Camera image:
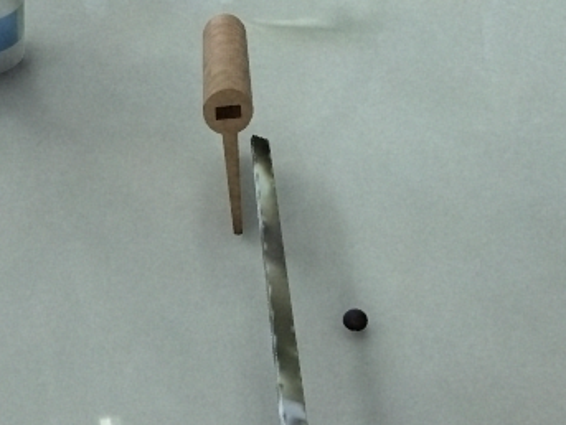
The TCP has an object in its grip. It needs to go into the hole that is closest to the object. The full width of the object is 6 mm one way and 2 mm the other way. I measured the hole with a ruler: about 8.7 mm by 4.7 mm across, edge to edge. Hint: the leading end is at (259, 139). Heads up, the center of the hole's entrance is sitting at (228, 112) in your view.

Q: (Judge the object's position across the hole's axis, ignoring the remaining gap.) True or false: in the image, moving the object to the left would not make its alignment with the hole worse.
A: True
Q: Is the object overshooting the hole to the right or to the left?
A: right
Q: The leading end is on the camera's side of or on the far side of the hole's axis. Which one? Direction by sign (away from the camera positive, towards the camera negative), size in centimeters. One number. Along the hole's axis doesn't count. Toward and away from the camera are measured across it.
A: +0.7
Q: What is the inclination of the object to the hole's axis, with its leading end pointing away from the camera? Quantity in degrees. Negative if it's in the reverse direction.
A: 0
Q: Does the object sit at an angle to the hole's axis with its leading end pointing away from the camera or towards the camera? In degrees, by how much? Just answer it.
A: 0 degrees
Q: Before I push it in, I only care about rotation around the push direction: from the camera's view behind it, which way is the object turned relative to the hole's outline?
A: Clockwise
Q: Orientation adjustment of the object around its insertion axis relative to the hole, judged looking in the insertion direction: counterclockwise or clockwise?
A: counterclockwise
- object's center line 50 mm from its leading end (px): (270, 229)
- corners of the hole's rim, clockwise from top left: (214, 107), (240, 104), (241, 117), (215, 120)
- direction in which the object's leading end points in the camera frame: [0.00, -0.72, 0.69]
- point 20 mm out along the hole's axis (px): (229, 143)
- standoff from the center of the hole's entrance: 0.7 cm
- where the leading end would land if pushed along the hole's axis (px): (258, 128)
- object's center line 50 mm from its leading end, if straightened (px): (268, 229)
